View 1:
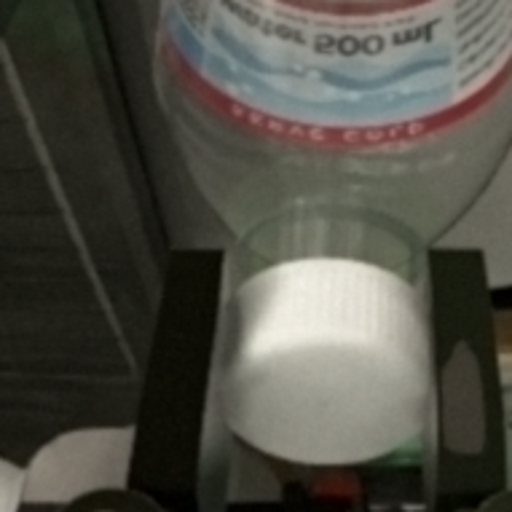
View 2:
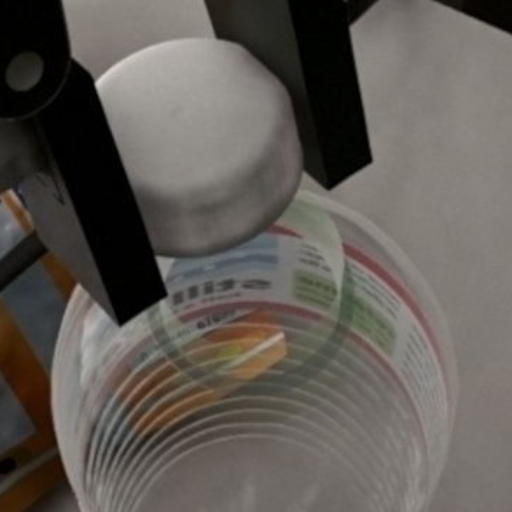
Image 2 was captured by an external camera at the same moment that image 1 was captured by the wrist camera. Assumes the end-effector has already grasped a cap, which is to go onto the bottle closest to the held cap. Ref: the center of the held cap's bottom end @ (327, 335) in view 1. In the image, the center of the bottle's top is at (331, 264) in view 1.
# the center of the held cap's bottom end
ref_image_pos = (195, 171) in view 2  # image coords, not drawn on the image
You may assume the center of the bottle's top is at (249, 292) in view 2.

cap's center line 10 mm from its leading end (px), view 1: (325, 399)
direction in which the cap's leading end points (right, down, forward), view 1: [0.01, -0.76, 0.64]
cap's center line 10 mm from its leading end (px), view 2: (181, 118)
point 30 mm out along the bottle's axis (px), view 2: (245, 192)
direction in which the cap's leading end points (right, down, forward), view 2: [0.19, 0.64, 0.74]
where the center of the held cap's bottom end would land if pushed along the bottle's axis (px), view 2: (201, 228)
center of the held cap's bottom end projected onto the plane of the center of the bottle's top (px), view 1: (333, 221)

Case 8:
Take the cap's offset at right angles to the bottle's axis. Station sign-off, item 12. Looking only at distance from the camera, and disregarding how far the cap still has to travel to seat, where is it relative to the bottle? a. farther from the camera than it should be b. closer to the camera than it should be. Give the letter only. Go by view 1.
b

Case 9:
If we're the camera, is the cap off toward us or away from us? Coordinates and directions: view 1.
toward us

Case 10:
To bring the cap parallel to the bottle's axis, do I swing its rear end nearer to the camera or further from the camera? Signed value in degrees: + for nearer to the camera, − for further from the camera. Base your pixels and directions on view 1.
-15

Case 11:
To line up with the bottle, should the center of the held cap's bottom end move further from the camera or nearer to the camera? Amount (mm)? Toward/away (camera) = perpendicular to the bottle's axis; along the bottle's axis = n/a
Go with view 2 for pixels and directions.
10 mm nearer

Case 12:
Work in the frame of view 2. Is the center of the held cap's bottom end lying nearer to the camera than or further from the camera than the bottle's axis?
further
